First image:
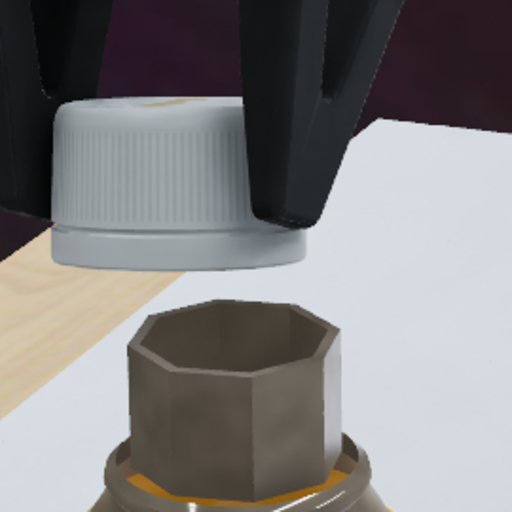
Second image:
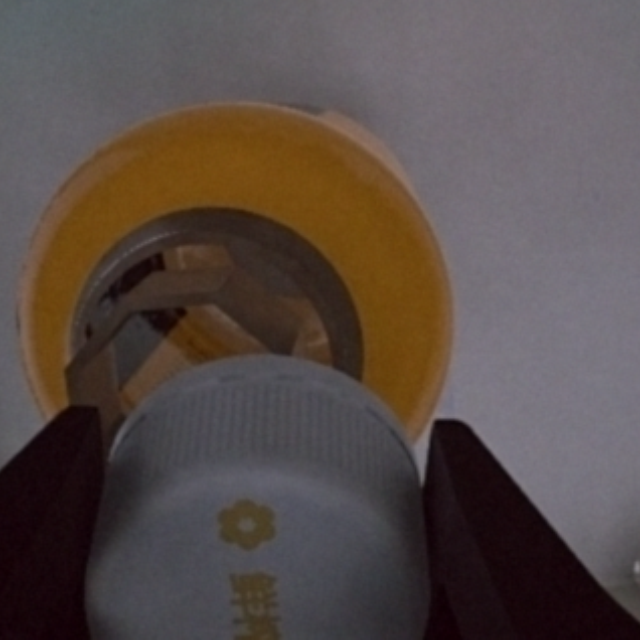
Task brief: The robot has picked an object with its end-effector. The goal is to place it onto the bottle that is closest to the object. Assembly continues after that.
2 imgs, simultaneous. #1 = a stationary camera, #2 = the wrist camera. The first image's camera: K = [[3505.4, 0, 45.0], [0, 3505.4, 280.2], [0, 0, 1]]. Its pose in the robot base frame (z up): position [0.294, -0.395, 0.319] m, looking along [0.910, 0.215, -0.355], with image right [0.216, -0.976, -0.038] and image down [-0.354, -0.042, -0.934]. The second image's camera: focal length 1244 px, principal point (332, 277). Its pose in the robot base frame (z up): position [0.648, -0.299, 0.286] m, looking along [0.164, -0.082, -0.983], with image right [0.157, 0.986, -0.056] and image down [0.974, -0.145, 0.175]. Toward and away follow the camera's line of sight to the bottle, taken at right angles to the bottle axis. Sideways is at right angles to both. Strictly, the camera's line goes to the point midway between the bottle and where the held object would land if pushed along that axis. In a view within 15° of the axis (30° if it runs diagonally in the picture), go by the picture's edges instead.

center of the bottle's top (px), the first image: (234, 336)
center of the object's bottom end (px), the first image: (178, 259)
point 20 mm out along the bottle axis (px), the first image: (230, 179)
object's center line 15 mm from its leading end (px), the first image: (177, 137)
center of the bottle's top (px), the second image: (182, 407)
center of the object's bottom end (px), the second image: (264, 490)
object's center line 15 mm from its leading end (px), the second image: (258, 587)
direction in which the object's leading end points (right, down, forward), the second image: [-0.02, -0.42, 0.91]
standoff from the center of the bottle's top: 6.6 mm
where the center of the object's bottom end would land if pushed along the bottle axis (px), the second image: (270, 468)
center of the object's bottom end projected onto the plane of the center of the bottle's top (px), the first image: (180, 310)
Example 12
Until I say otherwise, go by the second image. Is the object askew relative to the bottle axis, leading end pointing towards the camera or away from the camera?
towards
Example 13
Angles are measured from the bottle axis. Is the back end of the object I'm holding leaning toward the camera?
No.
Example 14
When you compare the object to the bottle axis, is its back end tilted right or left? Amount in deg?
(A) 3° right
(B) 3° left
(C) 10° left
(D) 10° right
D
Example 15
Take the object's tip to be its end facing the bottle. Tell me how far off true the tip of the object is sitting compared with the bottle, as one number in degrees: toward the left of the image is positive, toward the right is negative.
10°
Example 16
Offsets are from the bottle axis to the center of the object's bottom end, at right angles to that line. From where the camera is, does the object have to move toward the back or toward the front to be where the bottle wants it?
front
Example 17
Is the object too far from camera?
Yes
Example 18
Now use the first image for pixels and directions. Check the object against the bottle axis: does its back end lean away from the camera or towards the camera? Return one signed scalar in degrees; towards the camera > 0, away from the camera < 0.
-15
